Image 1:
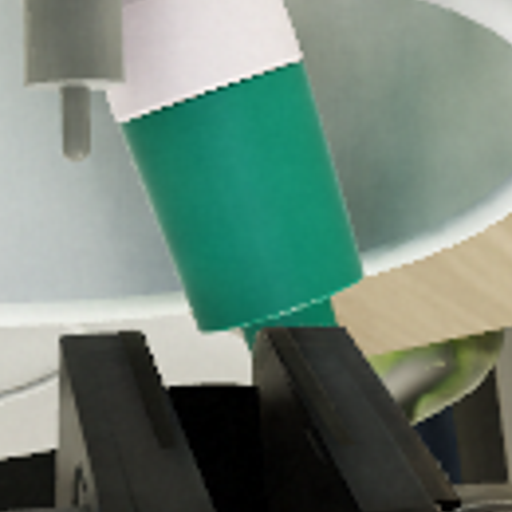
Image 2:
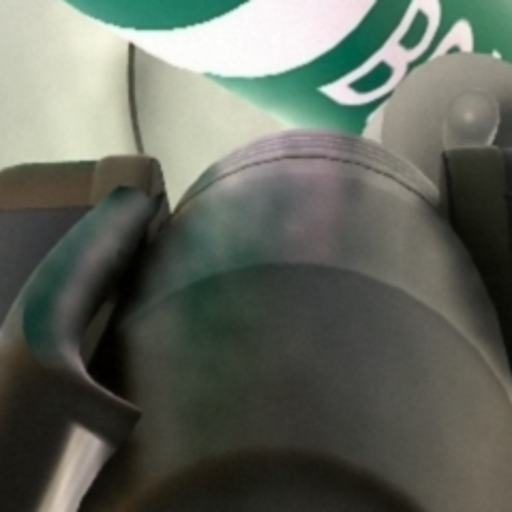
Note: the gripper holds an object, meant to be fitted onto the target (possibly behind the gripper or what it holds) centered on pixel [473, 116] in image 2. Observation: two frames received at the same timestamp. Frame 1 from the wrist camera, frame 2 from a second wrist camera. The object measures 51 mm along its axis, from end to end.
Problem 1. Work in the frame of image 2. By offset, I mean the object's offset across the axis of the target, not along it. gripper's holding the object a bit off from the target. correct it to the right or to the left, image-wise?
to the right
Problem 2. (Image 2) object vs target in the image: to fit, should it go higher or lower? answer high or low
high
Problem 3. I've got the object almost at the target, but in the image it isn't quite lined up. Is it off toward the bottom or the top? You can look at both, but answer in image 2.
bottom
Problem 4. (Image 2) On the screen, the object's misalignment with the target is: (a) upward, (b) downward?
(b) downward
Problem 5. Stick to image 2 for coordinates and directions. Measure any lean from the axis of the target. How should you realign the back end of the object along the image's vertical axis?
Tilt it down
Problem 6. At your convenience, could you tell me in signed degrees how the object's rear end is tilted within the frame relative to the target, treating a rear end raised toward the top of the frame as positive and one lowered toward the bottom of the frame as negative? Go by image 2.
+2°
